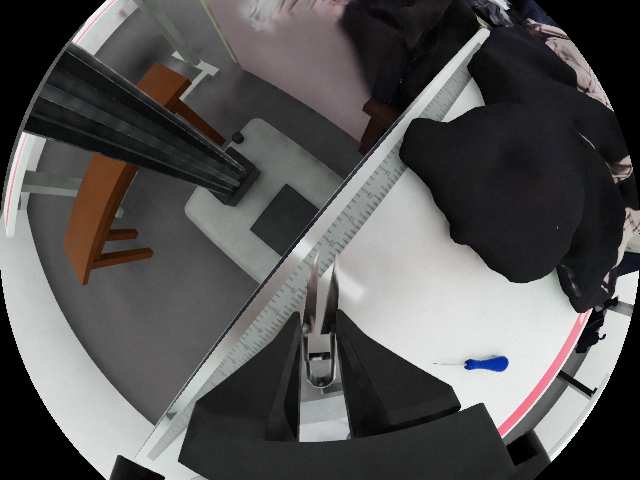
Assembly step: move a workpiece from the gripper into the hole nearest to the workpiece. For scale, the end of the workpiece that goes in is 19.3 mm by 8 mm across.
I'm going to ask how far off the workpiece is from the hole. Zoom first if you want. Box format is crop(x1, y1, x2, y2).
crop(260, 310, 370, 420)
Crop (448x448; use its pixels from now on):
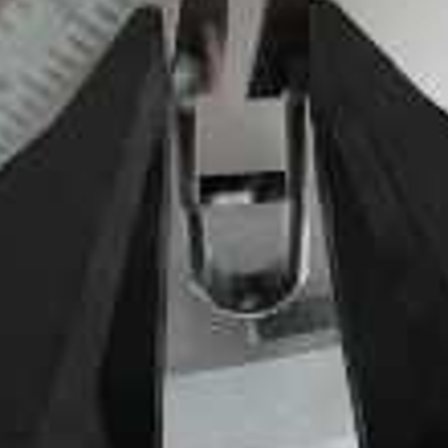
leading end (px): (248, 299)
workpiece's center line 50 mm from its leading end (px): (248, 144)
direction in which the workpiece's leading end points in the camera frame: [0.00, 0.90, 0.43]
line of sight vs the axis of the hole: 49 degrees
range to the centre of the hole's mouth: 17.6 cm
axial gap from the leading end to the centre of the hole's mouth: 4.5 mm
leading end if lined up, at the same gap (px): (299, 298)
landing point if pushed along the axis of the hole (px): (254, 316)
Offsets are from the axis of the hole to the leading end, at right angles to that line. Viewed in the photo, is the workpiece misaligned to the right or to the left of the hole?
Left
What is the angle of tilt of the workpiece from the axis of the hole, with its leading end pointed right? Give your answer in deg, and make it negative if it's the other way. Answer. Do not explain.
-10
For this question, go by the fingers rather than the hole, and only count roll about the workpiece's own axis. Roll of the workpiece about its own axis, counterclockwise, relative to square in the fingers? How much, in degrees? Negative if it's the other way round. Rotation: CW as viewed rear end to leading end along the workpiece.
0
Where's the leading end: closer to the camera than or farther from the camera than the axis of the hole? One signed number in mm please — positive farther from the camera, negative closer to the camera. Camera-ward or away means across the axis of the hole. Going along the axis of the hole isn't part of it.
4.5
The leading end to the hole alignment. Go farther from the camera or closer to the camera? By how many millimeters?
closer, 4.5 mm
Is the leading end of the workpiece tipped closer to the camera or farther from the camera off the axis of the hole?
farther
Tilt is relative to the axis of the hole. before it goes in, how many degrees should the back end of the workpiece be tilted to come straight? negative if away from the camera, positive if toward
-25°
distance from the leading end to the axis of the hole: 9.9 mm
